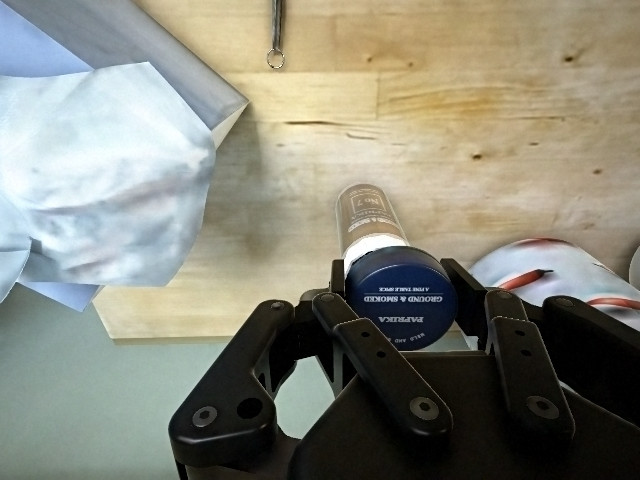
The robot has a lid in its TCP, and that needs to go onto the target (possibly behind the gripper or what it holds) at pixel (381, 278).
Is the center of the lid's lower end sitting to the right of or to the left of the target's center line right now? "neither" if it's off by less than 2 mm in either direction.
right
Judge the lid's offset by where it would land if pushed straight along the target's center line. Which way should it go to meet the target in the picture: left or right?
Left
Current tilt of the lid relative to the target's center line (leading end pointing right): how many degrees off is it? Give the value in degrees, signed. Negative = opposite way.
1
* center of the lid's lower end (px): (395,292)
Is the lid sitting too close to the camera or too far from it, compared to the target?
Too close
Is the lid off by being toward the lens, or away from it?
Toward the lens, 13.2 mm.
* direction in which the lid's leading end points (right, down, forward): [0.03, -0.42, 0.91]
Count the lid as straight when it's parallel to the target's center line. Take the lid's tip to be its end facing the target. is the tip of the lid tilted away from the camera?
yes
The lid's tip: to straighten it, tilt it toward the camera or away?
Toward, by 7°.
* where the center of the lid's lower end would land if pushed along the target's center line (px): (383,259)
